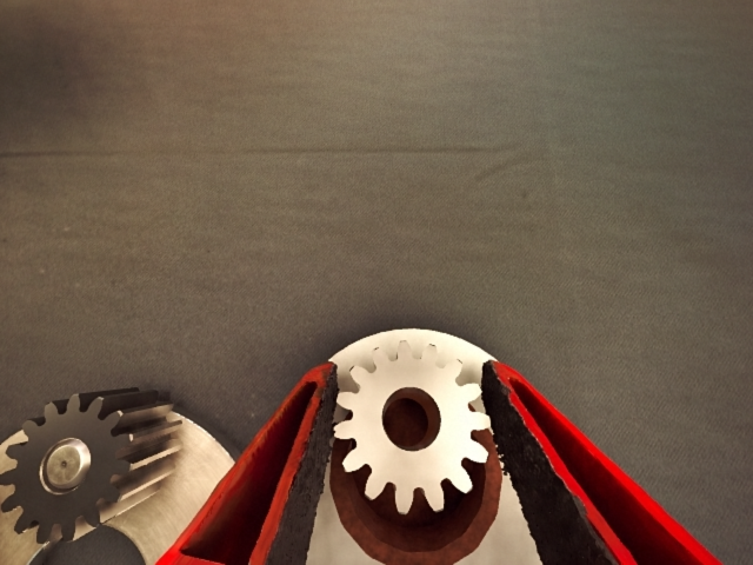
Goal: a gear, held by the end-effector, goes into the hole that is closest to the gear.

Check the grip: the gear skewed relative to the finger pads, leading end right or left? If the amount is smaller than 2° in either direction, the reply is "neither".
neither
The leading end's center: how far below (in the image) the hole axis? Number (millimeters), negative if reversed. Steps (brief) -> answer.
Leading end at (405, 421), hole at (414, 470)
Gap along the axis ≈ 5.5 mm
Pushed straight in, it lands at (404, 418)
Its miss has a component of 51.6 px up in the image
Scale that way ≈ 3.13 px/mm
Offset = 51.6 / 3.13 = 16.5 mm
Final answer: -16.5
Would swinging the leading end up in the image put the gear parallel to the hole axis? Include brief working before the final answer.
Leading end at (405, 421)
20 mm back along its center line: (409, 418)
If it were straight, that would be at (410, 435)
The difference has a component of 16.8 px up in the image
At about 3.87 px/mm, that's 16.8 / 3.87 = 4.3 mm
Its back end leans asin(4.3 / 20) = 12° that way, so its leading end points down in the image
Final answer: Yes
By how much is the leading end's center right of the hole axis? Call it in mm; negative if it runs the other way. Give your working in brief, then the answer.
Leading end at (405, 421), hole at (414, 470)
Gap along the axis ≈ 5.5 mm
Pushed straight in, it lands at (404, 418)
Its miss has a component of 8.8 px left
Scale that way ≈ 2.86 px/mm
Offset = 8.8 / 2.86 = 3.1 mm
Final answer: -3.1
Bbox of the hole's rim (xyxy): [346, 396, 485, 552]
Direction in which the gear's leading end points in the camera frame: [0.03, 0.45, 0.89]
